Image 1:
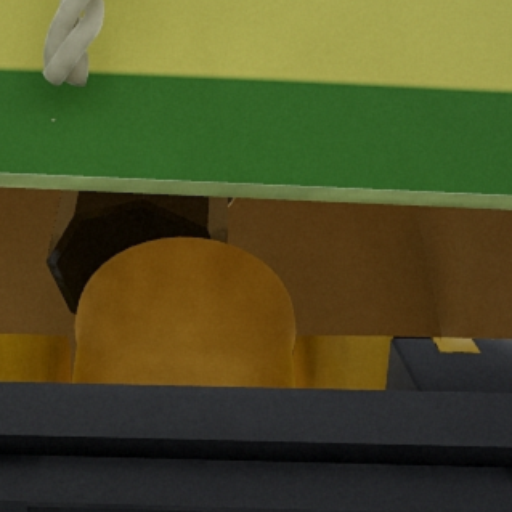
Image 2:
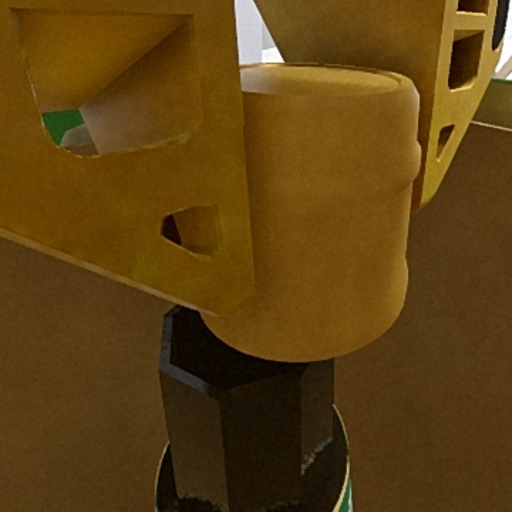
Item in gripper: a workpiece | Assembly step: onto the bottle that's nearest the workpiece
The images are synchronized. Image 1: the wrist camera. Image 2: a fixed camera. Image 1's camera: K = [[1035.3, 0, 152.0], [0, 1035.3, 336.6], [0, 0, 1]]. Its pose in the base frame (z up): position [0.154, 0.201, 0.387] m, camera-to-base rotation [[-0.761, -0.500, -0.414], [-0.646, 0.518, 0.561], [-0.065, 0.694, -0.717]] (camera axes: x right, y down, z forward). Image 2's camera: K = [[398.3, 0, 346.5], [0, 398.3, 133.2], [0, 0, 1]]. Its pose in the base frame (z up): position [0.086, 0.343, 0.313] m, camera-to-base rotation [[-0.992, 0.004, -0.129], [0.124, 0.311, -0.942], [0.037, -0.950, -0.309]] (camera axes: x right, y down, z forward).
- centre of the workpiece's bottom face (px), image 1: (185, 322)
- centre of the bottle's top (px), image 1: (136, 272)
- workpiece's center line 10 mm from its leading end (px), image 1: (183, 367)
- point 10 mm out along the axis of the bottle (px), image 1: (131, 315)
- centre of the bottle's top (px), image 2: (248, 318)
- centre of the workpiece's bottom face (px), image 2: (304, 278)
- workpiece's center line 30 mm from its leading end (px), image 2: (307, 102)
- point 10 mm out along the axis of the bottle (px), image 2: (246, 267)
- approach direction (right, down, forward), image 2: [-0.04, 0.95, 0.31]
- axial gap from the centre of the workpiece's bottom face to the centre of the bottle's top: 6.1 mm
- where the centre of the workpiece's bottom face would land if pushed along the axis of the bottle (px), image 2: (304, 307)
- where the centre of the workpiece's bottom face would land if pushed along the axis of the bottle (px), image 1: (186, 296)

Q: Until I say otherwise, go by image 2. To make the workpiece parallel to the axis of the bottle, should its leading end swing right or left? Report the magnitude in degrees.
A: right, 1°

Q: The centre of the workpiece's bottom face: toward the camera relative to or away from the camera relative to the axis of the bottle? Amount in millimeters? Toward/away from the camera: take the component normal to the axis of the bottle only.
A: away, 1.1 mm

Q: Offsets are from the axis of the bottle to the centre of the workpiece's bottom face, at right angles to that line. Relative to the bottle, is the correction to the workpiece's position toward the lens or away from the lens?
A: Toward the lens
